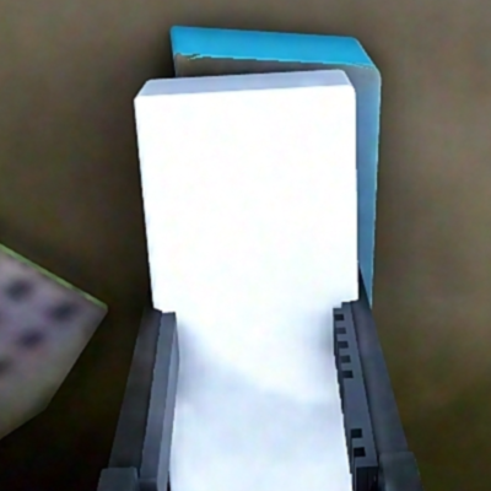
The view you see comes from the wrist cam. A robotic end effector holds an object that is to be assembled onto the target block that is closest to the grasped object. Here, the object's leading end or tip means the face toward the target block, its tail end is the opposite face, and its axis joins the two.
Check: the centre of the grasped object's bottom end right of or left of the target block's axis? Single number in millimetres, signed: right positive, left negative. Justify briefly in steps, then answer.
Leading end at [258, 287], target block at [287, 242]
Gap along the axis ≈ 16.8 mm
Pushed straight on, it lands at [248, 244]
Its miss has a component of 37.9 px left
Scale that way ≈ 3.81 px/mm
Offset = 37.9 / 3.81 = 9.9 mm
So: -9.9
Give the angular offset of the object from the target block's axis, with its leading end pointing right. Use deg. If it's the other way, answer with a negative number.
+5
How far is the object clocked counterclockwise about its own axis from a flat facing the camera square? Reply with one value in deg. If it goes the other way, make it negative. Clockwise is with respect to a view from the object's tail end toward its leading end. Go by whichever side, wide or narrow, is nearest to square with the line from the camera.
+3
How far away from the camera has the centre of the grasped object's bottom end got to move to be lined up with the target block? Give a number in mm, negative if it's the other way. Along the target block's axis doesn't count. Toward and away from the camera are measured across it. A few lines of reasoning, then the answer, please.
Leading end at [258, 287], target block at [287, 242]
Gap along the axis ≈ 16.8 mm
Pushed straight on, it lands at [248, 244]
Its miss has a component of 8.0 px closer to the camera
Scale that way ≈ 3.02 px/mm
Offset = 8.0 / 3.02 = 2.6 mm
So: +2.6
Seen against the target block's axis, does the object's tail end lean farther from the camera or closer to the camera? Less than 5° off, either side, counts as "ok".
closer
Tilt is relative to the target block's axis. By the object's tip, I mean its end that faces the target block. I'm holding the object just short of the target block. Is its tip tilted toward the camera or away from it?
Away from the camera.
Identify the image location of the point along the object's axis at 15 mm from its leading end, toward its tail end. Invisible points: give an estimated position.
[258, 317]
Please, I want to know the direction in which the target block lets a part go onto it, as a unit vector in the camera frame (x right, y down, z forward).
[-0.17, -0.45, 0.87]
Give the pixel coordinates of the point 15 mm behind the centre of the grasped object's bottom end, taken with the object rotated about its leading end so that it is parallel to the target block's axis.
[268, 330]
